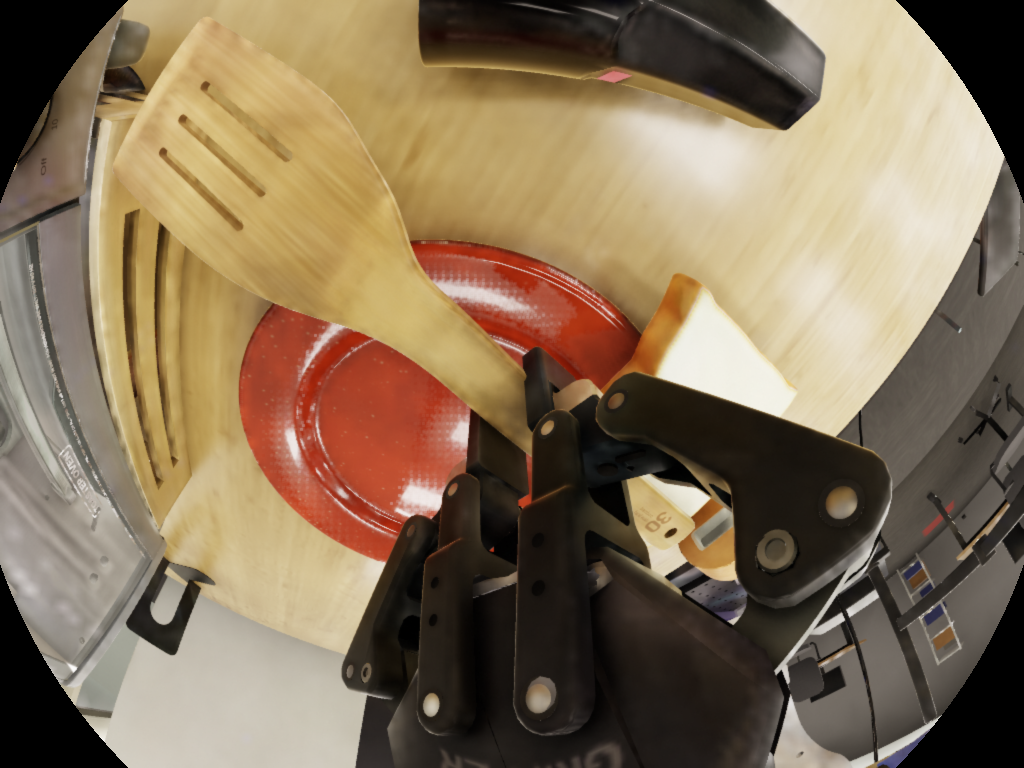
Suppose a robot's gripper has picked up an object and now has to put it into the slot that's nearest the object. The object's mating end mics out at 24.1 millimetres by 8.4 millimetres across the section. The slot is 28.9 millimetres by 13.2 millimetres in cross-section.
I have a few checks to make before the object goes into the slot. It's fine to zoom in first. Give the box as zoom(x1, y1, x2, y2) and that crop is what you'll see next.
zoom(600, 470, 750, 620)
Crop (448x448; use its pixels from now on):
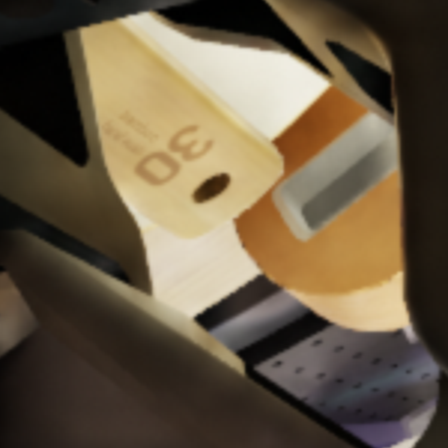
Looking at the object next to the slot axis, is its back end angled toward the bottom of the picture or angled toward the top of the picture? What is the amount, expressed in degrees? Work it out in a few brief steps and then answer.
Leading end at (236, 198)
50 mm back along its center line: (118, 100)
If it were straight, that would be at (115, 95)
The difference has a component of 5.5 px toward the bottom of the picture
At about 5.21 px/mm, that's 5.5 / 5.21 = 1.1 mm
Its back end leans asin(1.1 / 50) = 1° that way, so its leading end points toward the top of the picture
=> Down, 1 degree
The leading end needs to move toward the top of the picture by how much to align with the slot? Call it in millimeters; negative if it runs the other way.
4.9
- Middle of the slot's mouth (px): (348, 168)
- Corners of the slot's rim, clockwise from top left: (276, 190), (386, 100), (421, 144), (306, 236)
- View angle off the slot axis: 28 degrees
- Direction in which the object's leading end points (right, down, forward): [0.68, 0.59, 0.44]
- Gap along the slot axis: 21.4 mm
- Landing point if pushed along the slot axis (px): (275, 230)
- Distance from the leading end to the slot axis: 19.1 mm
